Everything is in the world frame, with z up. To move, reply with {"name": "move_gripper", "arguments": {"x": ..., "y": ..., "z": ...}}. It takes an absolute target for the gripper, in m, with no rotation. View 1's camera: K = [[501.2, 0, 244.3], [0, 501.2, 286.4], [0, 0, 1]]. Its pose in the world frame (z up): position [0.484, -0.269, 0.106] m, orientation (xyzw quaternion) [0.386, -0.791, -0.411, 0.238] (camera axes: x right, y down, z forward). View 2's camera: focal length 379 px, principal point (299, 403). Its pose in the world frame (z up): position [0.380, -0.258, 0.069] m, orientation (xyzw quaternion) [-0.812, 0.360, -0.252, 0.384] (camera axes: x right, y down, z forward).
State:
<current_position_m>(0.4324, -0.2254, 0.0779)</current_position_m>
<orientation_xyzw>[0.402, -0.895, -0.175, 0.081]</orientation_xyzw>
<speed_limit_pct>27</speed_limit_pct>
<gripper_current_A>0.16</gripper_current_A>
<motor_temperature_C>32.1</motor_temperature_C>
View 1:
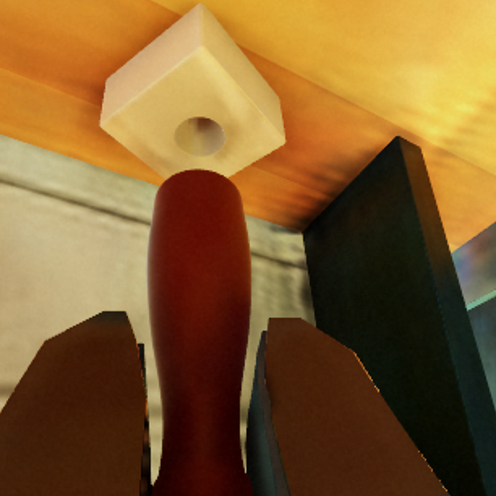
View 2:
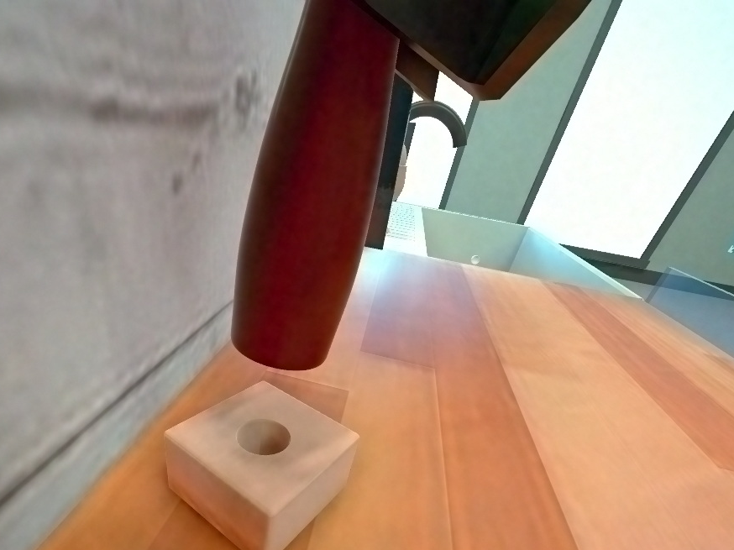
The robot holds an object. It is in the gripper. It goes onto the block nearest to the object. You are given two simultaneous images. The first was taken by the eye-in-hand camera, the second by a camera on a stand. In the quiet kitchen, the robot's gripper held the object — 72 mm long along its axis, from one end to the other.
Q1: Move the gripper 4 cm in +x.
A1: {"name": "move_gripper", "arguments": {"x": 0.4724, "y": -0.2254, "z": 0.0779}}
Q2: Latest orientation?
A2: [0.402, -0.895, -0.175, 0.081]
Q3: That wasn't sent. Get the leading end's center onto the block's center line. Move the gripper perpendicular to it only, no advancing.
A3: {"name": "move_gripper", "arguments": {"x": 0.4323, "y": -0.2247, "z": 0.0779}}
